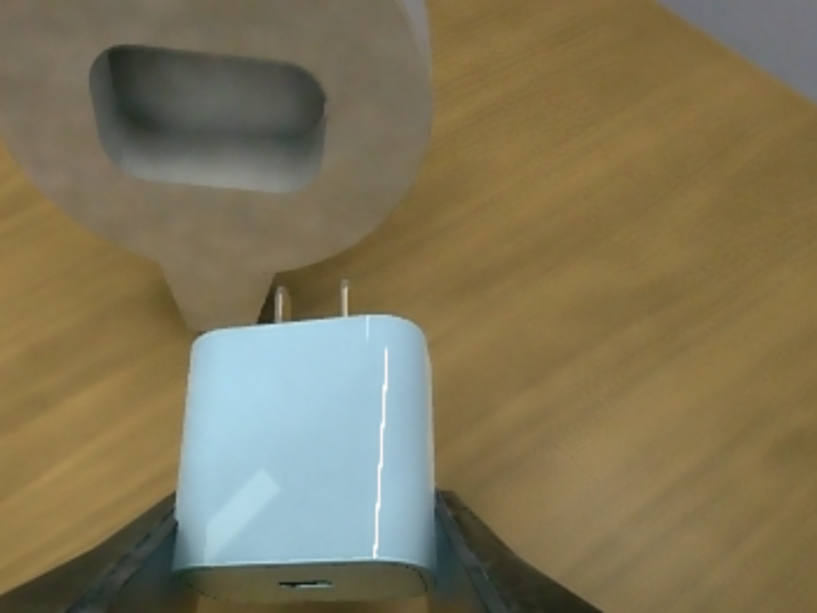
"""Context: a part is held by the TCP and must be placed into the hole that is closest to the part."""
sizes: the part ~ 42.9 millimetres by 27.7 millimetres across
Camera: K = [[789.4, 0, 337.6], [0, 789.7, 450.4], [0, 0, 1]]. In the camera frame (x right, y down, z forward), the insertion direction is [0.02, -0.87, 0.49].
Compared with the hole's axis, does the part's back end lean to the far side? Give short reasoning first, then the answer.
If it were straight, the part would be seen about 49° from end-on
It's seen about 56° from end-on
Its back end leans 56 - 49 = 7° to the far side, so its leading end points to the near side
Answer: yes
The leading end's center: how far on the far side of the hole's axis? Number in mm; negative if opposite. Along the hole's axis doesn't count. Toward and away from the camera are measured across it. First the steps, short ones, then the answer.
Leading end at (315, 287), hole at (210, 125)
Gap along the axis ≈ 37.4 mm
Pushed straight in, it lands at (321, 155)
Its miss has a component of 14.2 px to the far side
Scale that way ≈ 3.87 px/mm
Offset = 14.2 / 3.87 = 3.7 mm
Answer: 3.7
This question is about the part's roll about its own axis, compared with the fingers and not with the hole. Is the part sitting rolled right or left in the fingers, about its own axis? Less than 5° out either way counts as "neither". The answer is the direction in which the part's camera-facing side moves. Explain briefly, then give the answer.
Across its leading end, its midline runs from (280, 291) to (351, 283)
Square in the fingers, that would run from (279, 287) to (352, 288)
So it's rolled about 11° left
Answer: left
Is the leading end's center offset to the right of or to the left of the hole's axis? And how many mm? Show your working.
Leading end at (315, 287), hole at (210, 125)
Gap along the axis ≈ 37.4 mm
Pushed straight in, it lands at (321, 155)
Its miss has a component of 113.4 px right
Scale that way ≈ 4.71 px/mm
Offset = 113.4 / 4.71 = 24.1 mm
Answer: right, 24.1 mm
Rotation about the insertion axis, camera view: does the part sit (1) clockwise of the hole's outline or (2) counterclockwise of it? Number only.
2
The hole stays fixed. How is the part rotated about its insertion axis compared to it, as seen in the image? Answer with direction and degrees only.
counterclockwise 18 degrees
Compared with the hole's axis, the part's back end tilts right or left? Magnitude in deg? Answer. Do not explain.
right, 1°
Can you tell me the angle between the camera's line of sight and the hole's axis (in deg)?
39°
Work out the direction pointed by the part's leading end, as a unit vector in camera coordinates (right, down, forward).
[0.02, -0.92, 0.38]
